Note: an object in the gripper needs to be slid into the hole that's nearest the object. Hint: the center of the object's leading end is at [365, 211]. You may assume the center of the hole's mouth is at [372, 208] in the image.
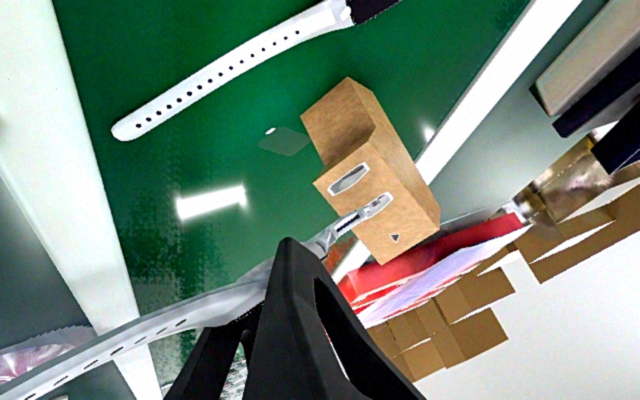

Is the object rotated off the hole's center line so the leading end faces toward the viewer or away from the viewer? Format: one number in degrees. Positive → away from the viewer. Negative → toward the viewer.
12

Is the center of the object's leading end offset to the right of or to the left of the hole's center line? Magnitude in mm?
left, 2.9 mm

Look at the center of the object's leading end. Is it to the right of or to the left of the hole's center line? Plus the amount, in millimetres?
left, 2.9 mm

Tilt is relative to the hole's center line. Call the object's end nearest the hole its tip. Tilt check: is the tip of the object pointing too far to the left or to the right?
right

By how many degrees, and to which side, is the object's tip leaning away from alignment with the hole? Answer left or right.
9 degrees, right
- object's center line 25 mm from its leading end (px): [353, 218]
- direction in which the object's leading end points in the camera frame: [0.32, -0.12, 0.94]
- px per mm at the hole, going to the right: 1.8
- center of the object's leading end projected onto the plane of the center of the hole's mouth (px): [368, 204]
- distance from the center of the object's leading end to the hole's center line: 3.2 mm
